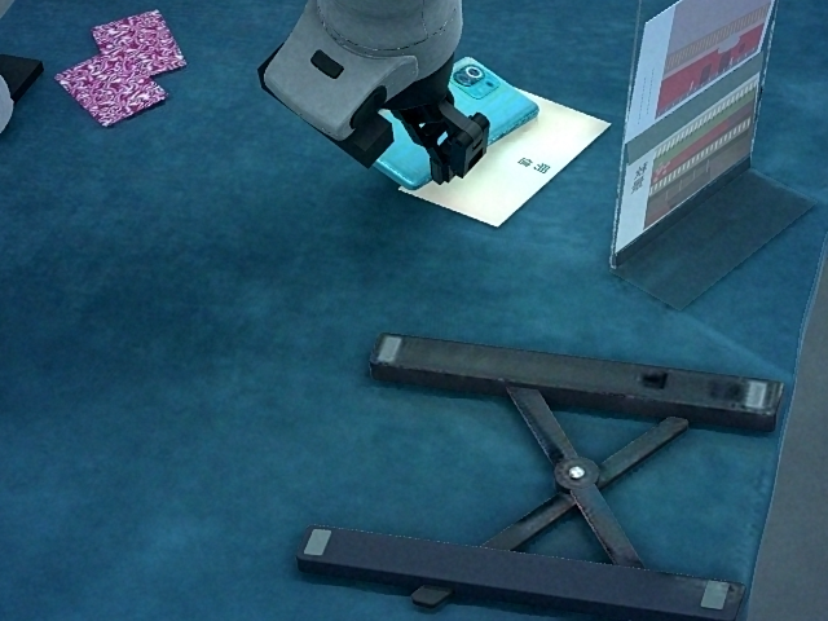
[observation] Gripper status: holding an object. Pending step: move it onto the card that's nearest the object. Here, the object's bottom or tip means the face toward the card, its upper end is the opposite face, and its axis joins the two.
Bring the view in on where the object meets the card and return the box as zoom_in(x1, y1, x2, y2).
zoom_in(240, 0, 750, 510)
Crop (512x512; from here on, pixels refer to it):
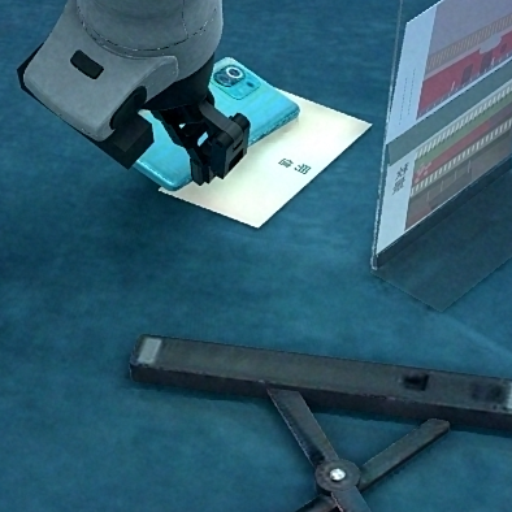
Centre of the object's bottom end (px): [202, 128]
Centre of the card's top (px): [264, 155]
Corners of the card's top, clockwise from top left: [152, 187], [266, 84], [373, 123], [261, 231]
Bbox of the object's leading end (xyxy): [105, 63, 297, 192]
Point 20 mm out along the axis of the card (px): [262, 132]
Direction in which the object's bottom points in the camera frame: [-0.28, 0.69, 0.67]
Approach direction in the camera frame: [0.08, 0.74, 0.67]
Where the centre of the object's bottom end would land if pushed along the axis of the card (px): [205, 158]
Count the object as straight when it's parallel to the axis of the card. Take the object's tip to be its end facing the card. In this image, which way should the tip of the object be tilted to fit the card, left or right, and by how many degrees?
Right, 21 degrees
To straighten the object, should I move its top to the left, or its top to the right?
Top to the left
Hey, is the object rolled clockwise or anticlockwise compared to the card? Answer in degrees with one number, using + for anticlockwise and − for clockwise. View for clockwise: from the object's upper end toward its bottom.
-1
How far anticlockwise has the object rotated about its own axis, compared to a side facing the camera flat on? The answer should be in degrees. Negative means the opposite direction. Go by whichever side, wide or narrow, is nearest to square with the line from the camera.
-24
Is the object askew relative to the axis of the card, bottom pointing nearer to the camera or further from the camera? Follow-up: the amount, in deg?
Further, 3 deg
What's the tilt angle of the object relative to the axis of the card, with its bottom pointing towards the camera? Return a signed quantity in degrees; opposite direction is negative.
-3
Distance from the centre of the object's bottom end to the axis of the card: 43 mm
